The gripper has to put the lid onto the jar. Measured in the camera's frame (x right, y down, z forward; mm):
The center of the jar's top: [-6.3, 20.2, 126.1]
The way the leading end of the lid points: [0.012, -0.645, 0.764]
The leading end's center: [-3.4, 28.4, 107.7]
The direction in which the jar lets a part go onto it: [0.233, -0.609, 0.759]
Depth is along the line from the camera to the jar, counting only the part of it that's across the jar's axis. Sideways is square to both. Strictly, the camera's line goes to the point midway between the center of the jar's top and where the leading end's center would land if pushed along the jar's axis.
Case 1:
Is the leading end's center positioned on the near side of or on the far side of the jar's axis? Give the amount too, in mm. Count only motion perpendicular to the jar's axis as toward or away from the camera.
Near side, 6.8 mm

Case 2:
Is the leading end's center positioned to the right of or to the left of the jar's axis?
Right

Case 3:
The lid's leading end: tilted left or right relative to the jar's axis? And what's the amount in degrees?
Left, 12.8 degrees
